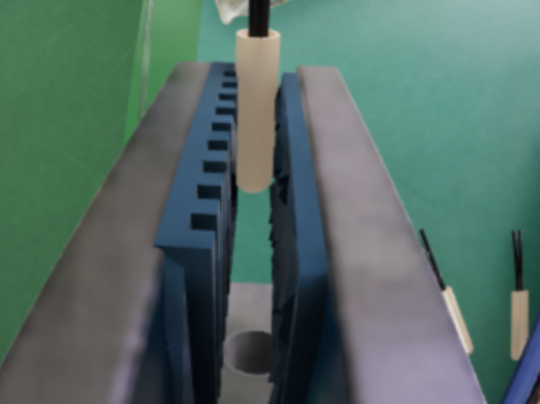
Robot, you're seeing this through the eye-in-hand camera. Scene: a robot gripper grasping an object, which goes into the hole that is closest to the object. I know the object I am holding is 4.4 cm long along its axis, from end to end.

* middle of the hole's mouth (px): [256, 351]
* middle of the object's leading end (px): [252, 186]
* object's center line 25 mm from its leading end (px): [258, 19]
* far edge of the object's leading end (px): [253, 176]
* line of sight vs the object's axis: 59°
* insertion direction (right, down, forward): [-0.05, 0.96, 0.29]
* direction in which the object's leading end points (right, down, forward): [-0.03, 0.92, 0.39]
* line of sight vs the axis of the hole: 46°
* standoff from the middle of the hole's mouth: 31.2 mm
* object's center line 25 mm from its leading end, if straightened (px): [261, 16]
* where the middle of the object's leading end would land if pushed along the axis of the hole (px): [243, 342]
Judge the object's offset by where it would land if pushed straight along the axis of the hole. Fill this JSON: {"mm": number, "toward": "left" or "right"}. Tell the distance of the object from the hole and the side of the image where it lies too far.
{"mm": 2.3, "toward": "left"}
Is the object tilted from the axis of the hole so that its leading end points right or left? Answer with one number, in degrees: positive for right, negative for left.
+1
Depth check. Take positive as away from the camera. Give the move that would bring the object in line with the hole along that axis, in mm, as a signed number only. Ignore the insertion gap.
-2.2
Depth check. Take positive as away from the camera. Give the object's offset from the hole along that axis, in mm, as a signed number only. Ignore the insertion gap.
+2.2
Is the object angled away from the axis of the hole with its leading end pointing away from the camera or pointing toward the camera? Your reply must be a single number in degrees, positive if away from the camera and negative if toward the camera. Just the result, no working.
+6
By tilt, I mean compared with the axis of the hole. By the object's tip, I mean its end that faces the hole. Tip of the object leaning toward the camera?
No
